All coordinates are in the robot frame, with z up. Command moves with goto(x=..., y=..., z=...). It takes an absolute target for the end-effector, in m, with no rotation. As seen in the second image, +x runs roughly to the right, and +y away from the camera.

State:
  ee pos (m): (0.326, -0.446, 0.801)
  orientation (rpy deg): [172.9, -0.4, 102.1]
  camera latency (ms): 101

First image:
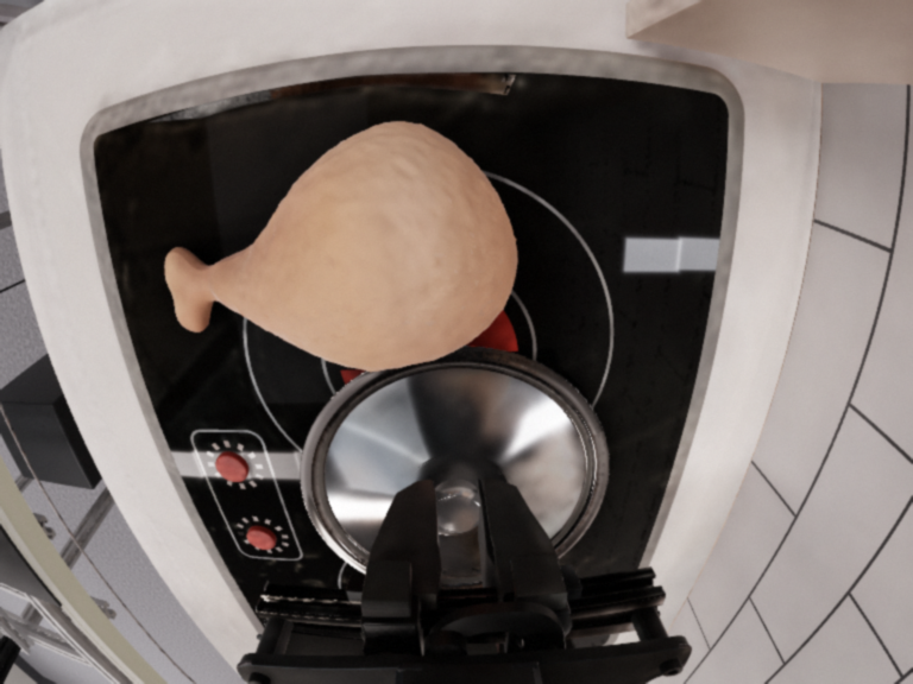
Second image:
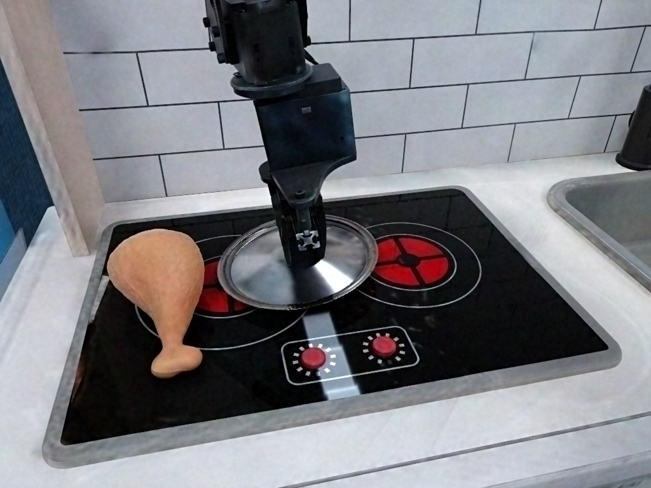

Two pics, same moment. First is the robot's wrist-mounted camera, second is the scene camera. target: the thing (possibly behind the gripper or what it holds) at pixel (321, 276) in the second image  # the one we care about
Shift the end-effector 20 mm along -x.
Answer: goto(x=0.306, y=-0.446, z=0.801)

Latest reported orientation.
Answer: [172.9, -0.4, 102.1]

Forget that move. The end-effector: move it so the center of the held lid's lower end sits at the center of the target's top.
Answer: goto(x=0.341, y=-0.455, z=0.795)
